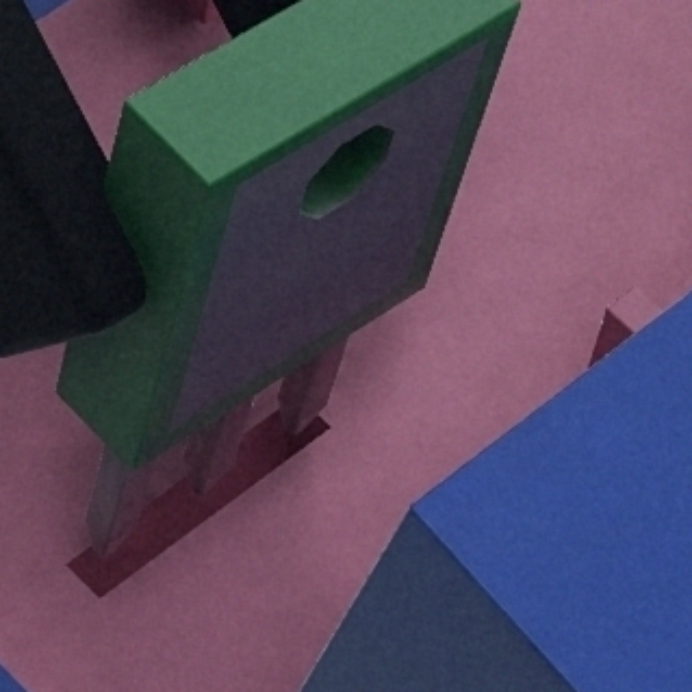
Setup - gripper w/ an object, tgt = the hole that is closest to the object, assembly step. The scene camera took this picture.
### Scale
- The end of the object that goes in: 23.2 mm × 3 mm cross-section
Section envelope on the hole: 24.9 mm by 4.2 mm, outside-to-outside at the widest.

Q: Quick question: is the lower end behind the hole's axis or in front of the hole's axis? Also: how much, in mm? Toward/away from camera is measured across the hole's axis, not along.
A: in front, 0.3 mm
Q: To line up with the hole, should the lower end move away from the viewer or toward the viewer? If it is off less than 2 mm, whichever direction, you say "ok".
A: ok
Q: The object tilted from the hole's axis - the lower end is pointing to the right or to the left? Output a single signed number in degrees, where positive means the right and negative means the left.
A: -3
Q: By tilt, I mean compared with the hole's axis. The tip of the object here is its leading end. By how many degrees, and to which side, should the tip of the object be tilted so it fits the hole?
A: 3° to the right
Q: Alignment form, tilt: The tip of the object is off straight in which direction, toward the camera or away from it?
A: The tip is off straight by 3° toward the camera.
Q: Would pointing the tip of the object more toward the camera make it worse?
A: Yes
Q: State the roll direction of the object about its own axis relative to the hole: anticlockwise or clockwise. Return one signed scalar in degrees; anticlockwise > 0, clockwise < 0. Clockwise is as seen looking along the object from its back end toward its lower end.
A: -2
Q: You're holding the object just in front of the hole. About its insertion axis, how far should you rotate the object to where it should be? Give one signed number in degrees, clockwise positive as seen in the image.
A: -2°
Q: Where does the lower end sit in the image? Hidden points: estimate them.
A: (200, 488)
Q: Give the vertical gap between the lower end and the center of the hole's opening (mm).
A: 1.4 mm
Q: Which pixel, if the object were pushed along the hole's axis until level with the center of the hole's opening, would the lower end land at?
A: (198, 497)
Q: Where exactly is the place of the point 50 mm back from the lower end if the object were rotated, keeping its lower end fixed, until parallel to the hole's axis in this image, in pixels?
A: (269, 107)
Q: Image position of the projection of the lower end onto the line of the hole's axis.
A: (202, 486)
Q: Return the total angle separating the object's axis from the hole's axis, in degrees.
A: 5°
